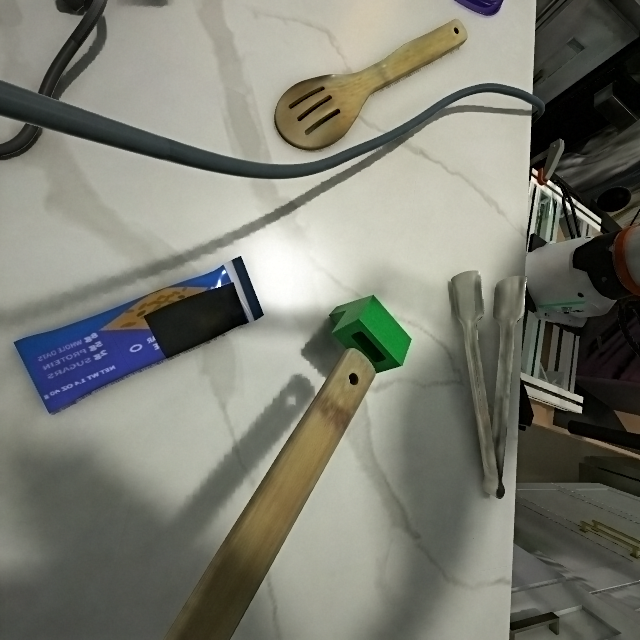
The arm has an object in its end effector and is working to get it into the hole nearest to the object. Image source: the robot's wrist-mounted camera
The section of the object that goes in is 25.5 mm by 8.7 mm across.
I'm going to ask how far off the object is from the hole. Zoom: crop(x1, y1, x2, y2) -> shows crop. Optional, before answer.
crop(220, 260, 440, 480)
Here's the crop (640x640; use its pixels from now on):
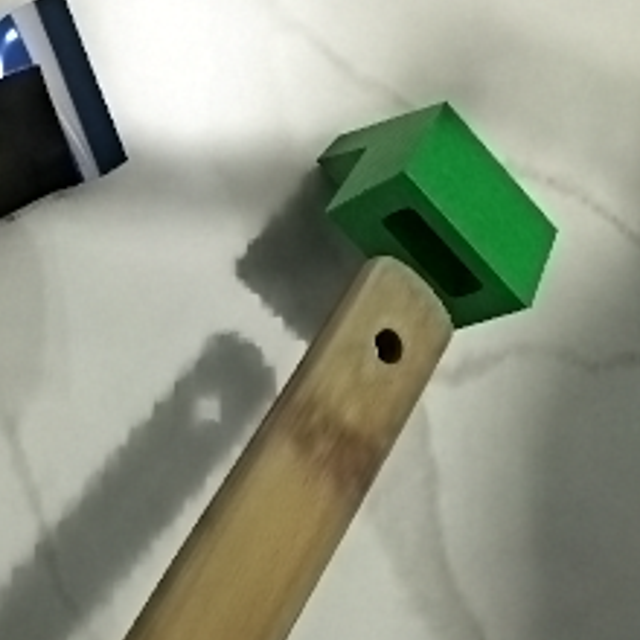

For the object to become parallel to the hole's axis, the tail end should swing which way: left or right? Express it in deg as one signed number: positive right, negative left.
+3

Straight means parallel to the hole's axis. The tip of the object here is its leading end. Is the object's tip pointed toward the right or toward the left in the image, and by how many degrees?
Toward the right, 3°
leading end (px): (414, 283)
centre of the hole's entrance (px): (431, 254)
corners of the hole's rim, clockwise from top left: (378, 219), (410, 204), (486, 288), (452, 300)
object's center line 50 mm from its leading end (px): (302, 471)
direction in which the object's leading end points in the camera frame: [0.51, -0.63, 0.58]

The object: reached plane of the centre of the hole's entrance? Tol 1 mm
no
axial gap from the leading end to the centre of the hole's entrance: 10.8 mm
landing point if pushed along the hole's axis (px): (430, 251)
